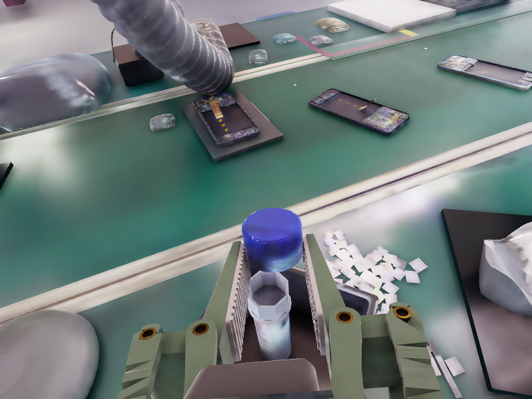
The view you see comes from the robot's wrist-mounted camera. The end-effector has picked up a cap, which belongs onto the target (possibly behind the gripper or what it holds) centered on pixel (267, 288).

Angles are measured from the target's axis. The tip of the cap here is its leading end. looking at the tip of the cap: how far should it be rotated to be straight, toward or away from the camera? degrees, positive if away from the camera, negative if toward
+12°
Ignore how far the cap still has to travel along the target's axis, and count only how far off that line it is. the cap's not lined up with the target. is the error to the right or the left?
to the right
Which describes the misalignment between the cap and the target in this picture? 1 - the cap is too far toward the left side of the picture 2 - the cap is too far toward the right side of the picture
2
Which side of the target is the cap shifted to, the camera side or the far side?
The far side, 7 mm.
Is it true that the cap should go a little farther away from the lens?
No
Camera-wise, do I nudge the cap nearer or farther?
nearer
